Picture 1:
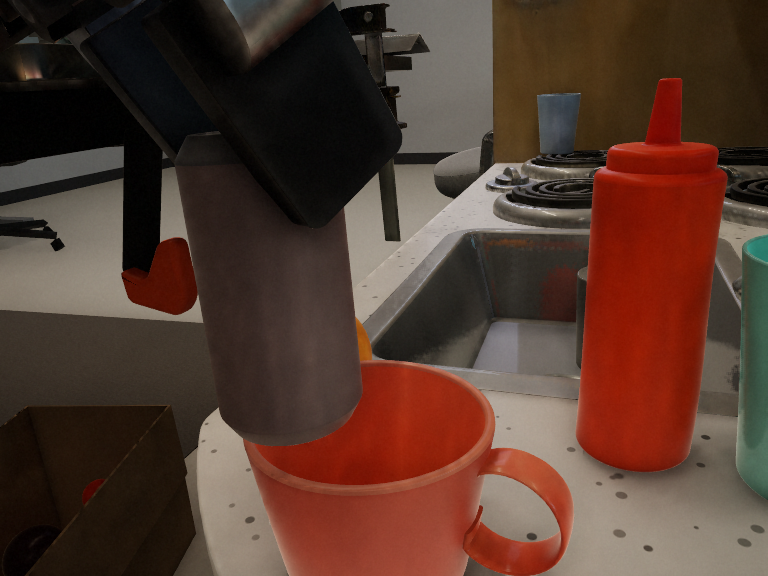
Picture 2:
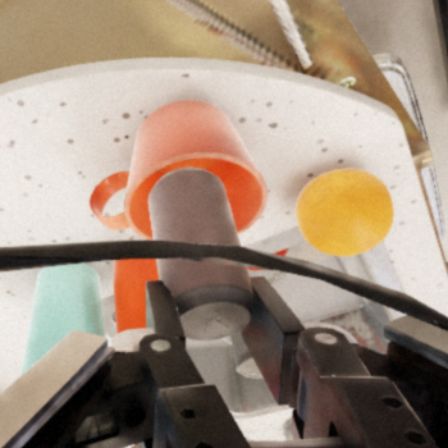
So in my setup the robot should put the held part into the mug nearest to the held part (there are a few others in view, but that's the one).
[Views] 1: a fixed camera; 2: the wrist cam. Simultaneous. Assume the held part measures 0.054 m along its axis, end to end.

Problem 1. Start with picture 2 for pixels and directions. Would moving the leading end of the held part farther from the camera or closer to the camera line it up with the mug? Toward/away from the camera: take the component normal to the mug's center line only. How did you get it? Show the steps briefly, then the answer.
Picture 2: leading end at (184, 189), mug at (195, 206)
Picture 1: leading end at (294, 414), mug at (369, 414)
Let g be the gap along the axis, d the offset away from picture 2's camera, and s the offset to the right in picture 2
s ≈ -2.8 mm
In picture 2 it looks -6.3 mm out along the axis: 0.75 g + 0.66 d + 0.01 s = -6.3
In picture 1 it looks -14.5 mm across the axis (right is positive): 0.68 d - 0.73 s = -14.5
Solving: g = 13.0 mm, d = -24.3 mm
Answer: Farther
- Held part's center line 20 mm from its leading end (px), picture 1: (281, 318)
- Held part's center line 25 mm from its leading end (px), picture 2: (196, 244)
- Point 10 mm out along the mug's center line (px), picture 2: (198, 224)
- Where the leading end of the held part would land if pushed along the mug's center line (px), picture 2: (181, 165)
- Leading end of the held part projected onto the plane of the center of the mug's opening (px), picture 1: (301, 470)
